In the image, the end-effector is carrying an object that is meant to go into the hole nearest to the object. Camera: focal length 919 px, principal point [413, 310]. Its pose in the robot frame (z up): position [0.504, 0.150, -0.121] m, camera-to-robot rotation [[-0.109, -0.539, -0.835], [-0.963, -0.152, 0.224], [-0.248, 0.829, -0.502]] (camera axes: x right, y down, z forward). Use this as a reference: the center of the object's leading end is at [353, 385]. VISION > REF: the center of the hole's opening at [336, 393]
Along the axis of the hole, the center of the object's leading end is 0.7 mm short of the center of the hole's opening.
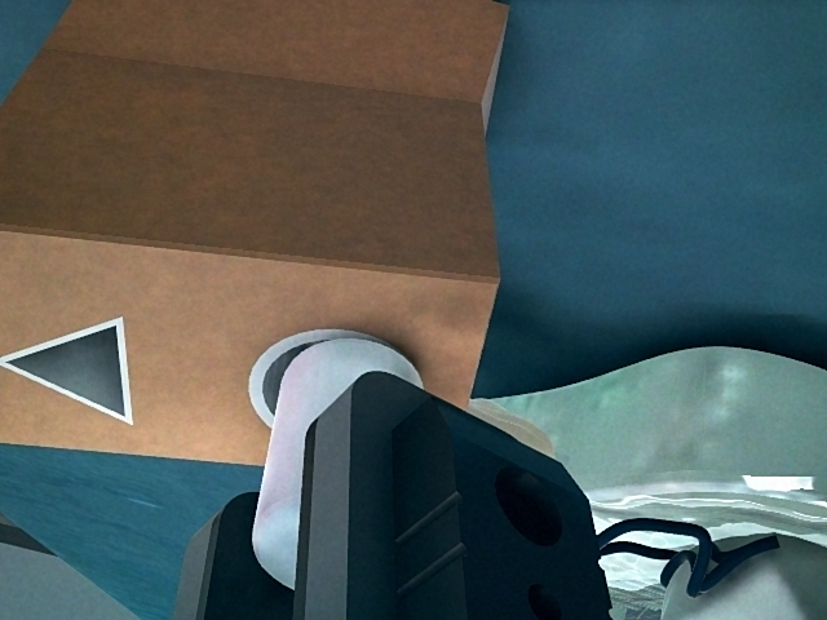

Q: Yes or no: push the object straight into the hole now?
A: No. Move the object 2 mm to the left and 2 mm away from the viewer. Then push it straight in.
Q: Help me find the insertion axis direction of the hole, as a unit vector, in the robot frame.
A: [-0.28, 0.27, -0.92]
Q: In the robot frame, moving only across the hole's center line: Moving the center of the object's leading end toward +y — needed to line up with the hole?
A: Yes
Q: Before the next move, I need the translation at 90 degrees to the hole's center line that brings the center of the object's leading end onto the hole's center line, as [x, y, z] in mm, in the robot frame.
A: [-1.7, 1.9, 1.1]
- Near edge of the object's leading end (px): [358, 332]
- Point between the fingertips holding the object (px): [363, 552]
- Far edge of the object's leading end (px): [349, 432]
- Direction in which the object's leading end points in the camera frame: [0.03, -0.65, 0.76]
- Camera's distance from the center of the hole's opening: 9.9 cm
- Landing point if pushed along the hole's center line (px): [353, 380]
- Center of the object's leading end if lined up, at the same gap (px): [336, 398]
